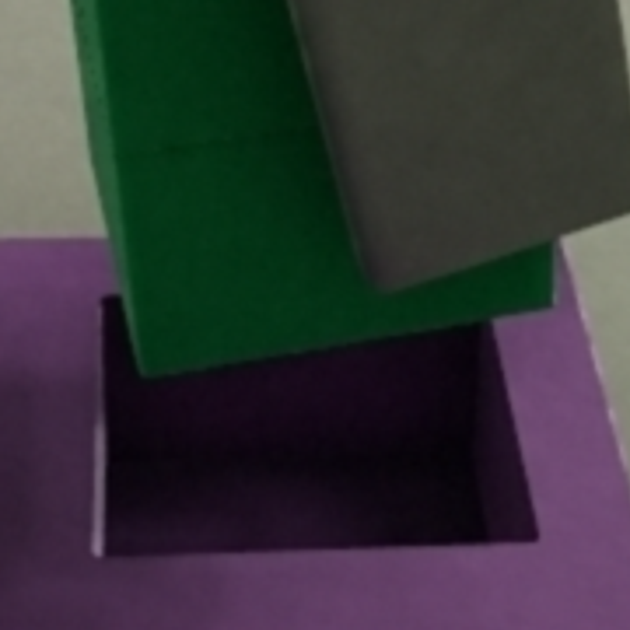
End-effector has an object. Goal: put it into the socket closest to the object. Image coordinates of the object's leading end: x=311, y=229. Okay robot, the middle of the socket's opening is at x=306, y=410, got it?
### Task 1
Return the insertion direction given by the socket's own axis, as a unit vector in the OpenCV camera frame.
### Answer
[-0.06, 0.85, 0.53]
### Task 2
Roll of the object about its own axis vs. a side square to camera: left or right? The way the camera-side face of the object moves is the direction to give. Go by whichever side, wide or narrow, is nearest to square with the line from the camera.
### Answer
Right
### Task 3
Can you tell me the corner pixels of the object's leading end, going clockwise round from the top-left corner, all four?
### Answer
x=89, y=158, x=453, y=103, x=558, y=309, x=140, y=380
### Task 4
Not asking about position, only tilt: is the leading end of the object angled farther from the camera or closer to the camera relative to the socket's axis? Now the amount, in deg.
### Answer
0 deg
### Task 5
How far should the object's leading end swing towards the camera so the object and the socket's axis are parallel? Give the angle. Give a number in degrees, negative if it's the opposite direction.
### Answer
0
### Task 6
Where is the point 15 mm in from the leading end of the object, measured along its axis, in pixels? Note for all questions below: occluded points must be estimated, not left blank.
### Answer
x=300, y=67
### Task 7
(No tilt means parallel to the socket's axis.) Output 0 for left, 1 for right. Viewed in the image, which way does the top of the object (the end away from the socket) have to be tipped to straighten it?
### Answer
1
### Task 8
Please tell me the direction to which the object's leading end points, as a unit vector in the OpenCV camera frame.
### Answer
[0.02, 0.84, 0.54]
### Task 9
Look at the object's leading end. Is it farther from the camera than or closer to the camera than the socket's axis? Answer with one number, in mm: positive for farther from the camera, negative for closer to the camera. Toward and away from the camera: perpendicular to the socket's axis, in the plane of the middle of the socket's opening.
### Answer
6.4
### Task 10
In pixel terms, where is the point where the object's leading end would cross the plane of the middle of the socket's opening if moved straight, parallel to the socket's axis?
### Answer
x=307, y=363
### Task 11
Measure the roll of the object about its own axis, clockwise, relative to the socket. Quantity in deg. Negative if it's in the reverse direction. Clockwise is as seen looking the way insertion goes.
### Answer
-8
